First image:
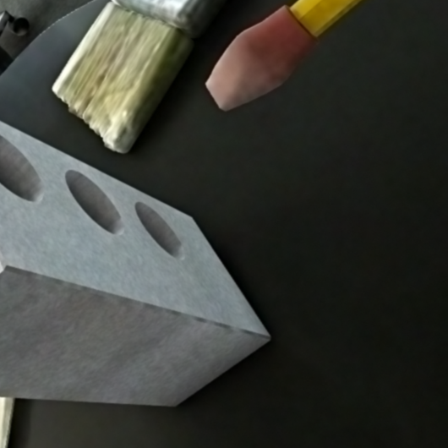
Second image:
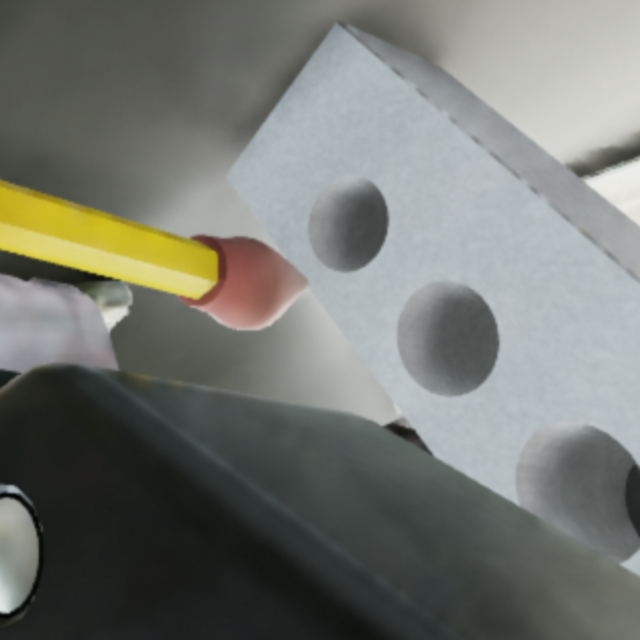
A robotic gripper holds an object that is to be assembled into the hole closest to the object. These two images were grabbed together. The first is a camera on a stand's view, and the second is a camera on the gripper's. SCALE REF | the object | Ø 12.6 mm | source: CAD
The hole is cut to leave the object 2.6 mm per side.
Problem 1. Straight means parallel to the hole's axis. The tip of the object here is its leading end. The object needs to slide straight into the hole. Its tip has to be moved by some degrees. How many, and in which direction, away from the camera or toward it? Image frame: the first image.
9 degrees, toward the camera.
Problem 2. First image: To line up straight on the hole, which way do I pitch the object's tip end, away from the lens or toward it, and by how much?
Toward the lens, 9°
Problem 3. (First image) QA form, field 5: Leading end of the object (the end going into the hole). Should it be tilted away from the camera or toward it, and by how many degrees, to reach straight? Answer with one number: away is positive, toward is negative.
-9°
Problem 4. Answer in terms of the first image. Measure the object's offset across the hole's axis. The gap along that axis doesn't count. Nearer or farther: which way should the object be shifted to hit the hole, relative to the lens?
Nearer
